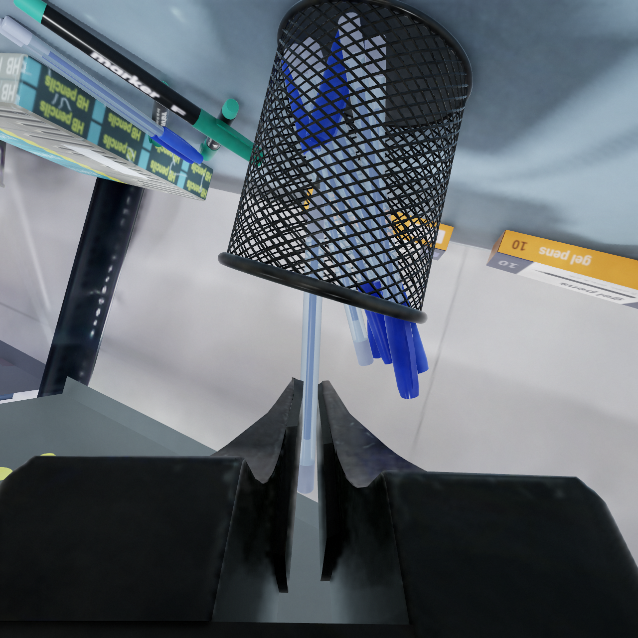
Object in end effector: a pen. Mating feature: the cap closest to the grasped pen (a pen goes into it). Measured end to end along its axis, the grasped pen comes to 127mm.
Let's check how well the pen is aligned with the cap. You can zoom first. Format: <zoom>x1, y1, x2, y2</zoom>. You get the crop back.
<zoom>230, 110, 370, 250</zoom>
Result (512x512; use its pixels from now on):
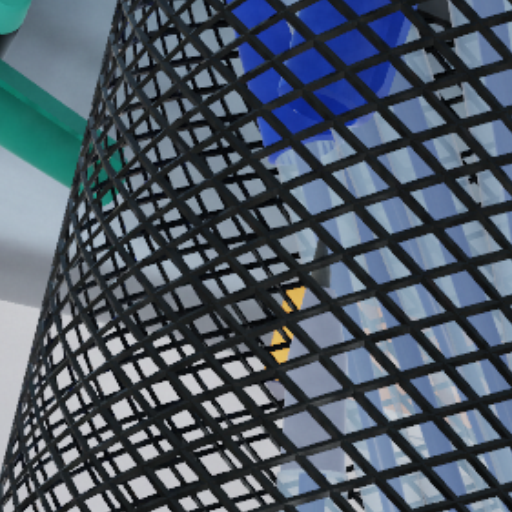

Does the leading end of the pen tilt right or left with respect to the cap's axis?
Left

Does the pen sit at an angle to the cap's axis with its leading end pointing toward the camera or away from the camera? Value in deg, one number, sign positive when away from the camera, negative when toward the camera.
2

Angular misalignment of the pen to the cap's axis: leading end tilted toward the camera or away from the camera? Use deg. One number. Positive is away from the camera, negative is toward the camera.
2

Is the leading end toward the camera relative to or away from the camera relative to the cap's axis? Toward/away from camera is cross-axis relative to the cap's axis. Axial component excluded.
Away

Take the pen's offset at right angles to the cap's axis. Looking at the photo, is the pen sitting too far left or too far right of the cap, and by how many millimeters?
Too far right, 3.6 mm

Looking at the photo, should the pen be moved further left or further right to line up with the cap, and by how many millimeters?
Further left, 3.6 mm
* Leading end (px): (322, 232)
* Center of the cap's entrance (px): (321, 108)
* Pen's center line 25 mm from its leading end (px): (312, 474)
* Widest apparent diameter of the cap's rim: 75 px
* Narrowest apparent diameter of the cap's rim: 27 px
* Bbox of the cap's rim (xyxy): [286, 89, 356, 125]
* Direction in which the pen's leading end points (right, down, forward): [0.04, -0.99, -0.09]
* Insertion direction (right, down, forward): [0.29, -0.95, -0.09]
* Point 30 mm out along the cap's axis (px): (238, 396)
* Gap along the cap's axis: 10.8 mm
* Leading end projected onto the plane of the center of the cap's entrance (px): (352, 129)
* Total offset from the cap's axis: 4.6 mm
